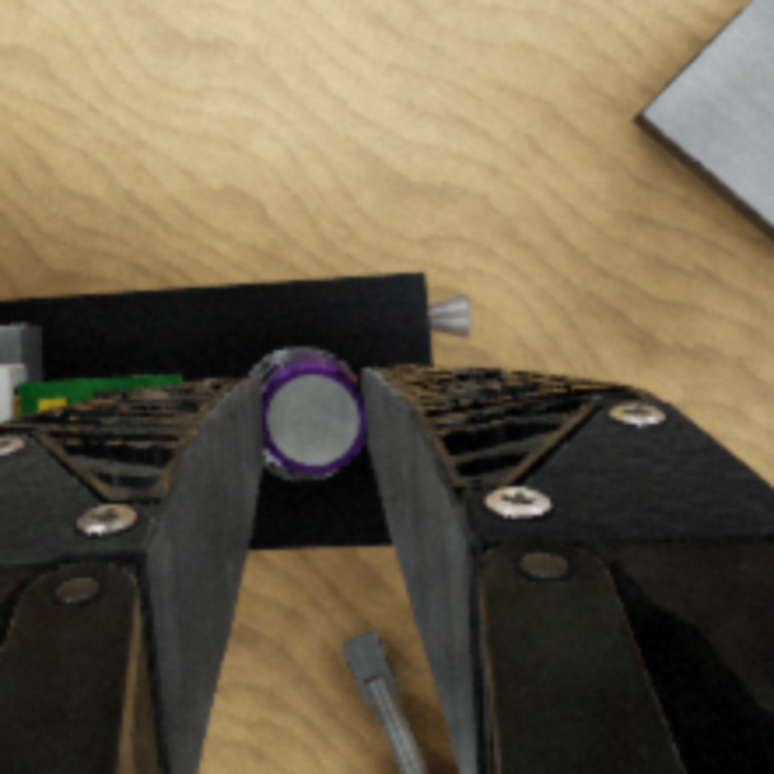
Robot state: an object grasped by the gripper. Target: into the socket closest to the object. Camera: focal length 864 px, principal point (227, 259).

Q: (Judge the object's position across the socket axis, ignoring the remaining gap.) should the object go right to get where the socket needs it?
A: no

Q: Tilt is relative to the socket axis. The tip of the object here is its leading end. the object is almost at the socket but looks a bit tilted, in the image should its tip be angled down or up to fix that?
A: its tip should be angled down.

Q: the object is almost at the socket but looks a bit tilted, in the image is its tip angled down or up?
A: its tip is angled up.

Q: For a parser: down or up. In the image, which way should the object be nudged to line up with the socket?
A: down

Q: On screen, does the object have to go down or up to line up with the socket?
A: Down

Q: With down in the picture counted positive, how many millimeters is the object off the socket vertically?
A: -1.5 mm
